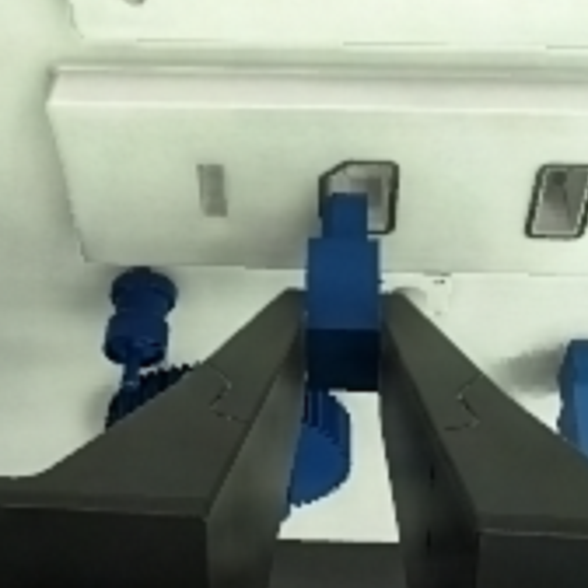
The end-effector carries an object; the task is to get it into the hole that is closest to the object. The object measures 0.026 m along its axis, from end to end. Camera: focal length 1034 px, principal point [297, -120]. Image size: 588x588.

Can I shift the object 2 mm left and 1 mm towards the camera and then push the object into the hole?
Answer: Not yet. That move goes the wrong way. Move the object 2 mm right and 1 mm towards the camera. Then guide it straight in.
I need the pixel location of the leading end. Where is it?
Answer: [345, 219]
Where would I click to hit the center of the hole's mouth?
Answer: [358, 198]
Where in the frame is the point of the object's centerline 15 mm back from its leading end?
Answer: [343, 297]
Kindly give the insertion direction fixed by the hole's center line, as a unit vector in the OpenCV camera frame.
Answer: [0.03, -0.62, 0.79]
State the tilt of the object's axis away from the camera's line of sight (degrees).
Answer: 57
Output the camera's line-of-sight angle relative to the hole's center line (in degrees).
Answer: 55
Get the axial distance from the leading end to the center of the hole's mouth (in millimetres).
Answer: 3
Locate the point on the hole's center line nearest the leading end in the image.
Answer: [358, 214]
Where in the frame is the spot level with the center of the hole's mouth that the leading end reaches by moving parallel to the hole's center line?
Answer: [345, 203]
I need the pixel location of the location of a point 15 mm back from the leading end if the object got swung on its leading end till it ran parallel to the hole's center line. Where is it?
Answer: [345, 296]
